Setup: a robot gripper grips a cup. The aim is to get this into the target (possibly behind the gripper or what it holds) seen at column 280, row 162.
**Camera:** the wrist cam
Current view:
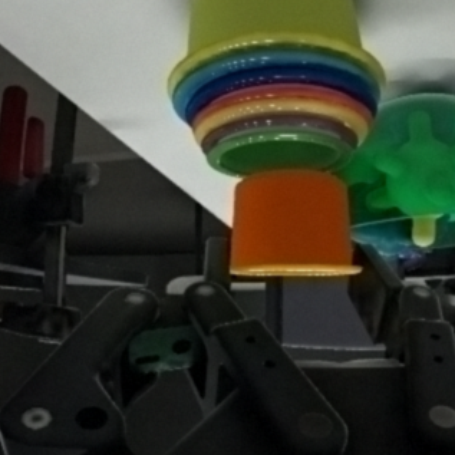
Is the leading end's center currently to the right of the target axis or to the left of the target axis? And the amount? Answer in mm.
Right, 3.7 mm

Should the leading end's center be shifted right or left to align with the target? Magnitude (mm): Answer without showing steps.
Left, 3.7 mm
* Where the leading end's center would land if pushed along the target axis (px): [290, 163]

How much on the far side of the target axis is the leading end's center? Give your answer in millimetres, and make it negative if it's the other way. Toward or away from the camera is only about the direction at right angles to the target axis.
2.0
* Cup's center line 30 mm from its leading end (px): [291, 262]
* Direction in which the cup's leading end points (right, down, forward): [0.02, -0.98, 0.18]
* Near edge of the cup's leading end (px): [290, 168]

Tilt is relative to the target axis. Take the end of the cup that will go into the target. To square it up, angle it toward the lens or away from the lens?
Away from the lens
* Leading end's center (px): [290, 182]
